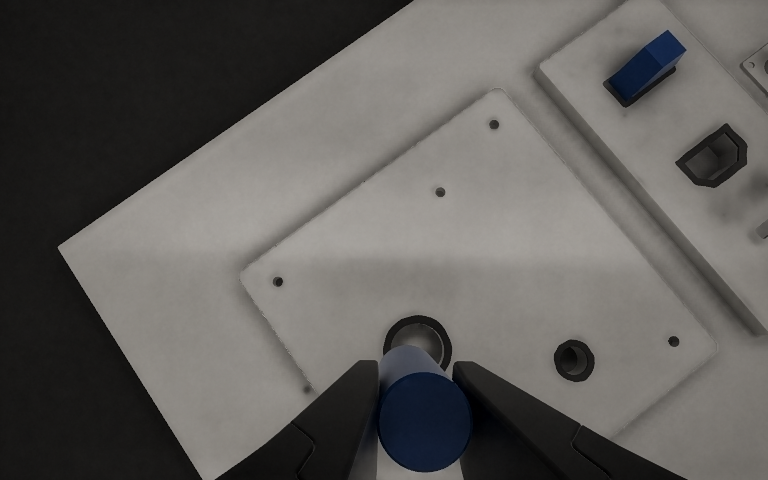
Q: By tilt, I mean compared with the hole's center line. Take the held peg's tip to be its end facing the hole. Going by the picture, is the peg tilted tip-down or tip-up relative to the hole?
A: tip-up
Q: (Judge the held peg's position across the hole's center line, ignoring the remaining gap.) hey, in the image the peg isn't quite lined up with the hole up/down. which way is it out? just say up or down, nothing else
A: down
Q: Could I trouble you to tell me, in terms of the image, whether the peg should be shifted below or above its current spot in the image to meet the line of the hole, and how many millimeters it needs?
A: Above, 5 mm
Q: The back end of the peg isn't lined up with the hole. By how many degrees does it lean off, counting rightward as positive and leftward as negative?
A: +2°
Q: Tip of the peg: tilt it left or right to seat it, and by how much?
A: Right by 2°
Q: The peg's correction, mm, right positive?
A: 4 mm
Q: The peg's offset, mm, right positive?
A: -4 mm
